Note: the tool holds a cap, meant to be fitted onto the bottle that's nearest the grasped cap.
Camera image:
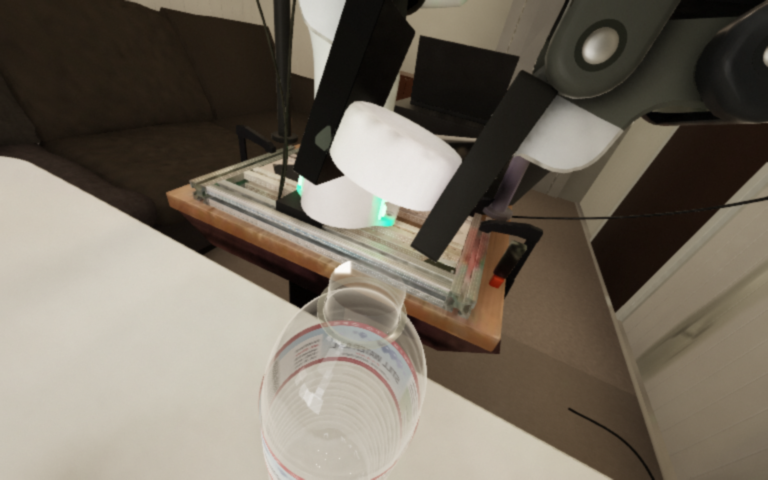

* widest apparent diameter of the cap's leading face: 123 px
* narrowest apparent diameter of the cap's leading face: 39 px
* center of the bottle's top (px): [368, 284]

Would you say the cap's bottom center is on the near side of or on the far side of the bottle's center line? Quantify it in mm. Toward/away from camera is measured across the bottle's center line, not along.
far side, 3.5 mm

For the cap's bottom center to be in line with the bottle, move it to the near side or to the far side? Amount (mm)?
near side, 3.5 mm
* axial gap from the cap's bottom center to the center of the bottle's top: 32.1 mm
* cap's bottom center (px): [386, 176]

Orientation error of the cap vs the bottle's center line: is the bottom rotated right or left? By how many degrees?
left, 14 degrees
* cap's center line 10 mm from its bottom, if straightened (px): [396, 133]
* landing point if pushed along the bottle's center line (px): [365, 275]

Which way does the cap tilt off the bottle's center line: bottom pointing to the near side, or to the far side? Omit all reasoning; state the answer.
near side

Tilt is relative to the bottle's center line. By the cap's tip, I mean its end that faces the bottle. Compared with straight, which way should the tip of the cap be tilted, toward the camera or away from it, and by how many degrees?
Away from the camera, 4°
